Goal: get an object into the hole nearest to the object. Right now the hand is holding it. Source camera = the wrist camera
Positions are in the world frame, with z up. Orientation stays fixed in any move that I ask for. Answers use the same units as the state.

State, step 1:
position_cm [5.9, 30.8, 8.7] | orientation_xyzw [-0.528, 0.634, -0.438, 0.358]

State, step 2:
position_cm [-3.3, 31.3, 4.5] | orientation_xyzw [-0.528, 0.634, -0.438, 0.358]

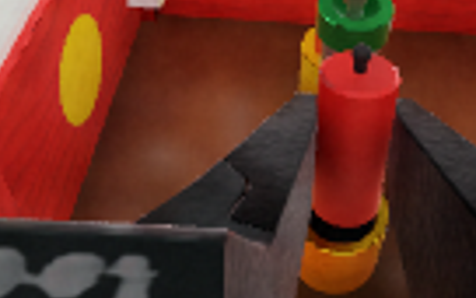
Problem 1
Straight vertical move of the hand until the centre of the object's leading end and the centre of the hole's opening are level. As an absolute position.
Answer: [-3.3, 31.3, 4.1]

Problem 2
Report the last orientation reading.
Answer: [-0.528, 0.634, -0.438, 0.358]

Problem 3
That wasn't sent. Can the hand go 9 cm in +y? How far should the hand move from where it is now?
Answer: [0.0, 9.0, 0.0]
